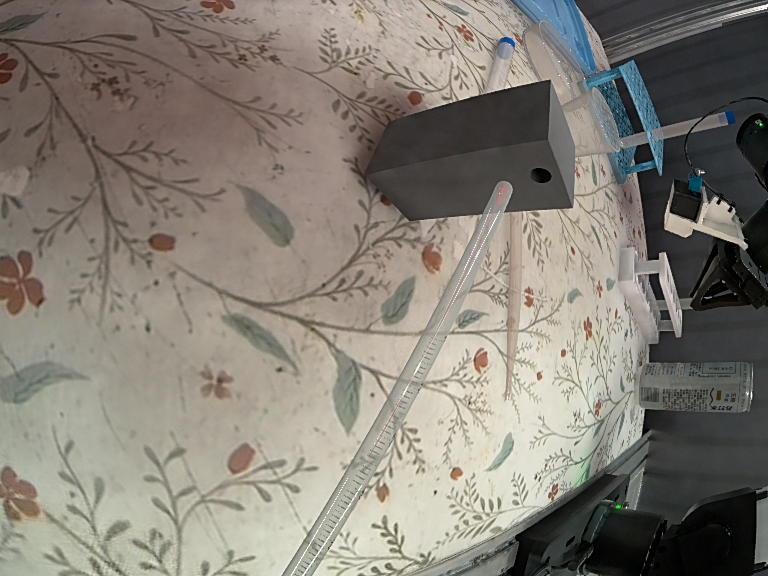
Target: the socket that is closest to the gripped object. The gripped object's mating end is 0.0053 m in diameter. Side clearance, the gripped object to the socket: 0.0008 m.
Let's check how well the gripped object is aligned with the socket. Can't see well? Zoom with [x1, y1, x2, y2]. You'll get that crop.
[440, 130, 600, 290]
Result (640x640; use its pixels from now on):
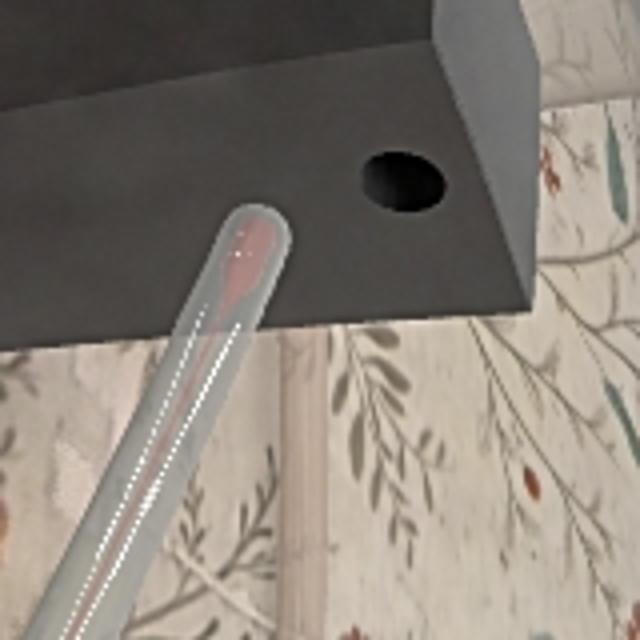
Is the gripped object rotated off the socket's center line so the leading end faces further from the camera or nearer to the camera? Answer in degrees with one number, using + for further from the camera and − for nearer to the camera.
10
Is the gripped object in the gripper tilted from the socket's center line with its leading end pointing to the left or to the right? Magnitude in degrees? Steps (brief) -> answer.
Leading end at x=265, y=217
30 mm back along its center line: x=134, y=504
If it were straight, that would be at x=194, y=562
The difference has a component of 65.6 px to the left
At about 15.2 px/mm, that's 65.6 / 15.2 = 4.3 mm
Its rear end leans asin(4.3 / 30) = 8° that way, so its leading end points to the right
Answer: right, 8°
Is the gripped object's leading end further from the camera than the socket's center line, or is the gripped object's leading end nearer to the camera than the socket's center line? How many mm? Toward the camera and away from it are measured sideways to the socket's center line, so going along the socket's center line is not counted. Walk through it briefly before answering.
Leading end at x=265, y=217, socket at x=402, y=182
Gap along the axis ≈ 3.3 mm
Pushed straight in, it lands at x=271, y=185
Its miss has a component of 26.9 px further from the camera
Scale that way ≈ 8.53 px/mm
Offset = 26.9 / 8.53 = 3.2 mm
Answer: further, 3.2 mm
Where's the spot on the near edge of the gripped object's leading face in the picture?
x=268, y=194
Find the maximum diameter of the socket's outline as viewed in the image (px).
89 px
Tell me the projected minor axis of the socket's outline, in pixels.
59 px
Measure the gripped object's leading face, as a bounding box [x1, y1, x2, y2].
[235, 193, 294, 242]
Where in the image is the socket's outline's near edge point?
x=408, y=152
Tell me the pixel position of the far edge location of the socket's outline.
x=396, y=211
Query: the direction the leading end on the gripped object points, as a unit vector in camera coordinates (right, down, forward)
[0.48, -0.78, 0.41]
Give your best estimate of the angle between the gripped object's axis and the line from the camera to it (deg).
42°
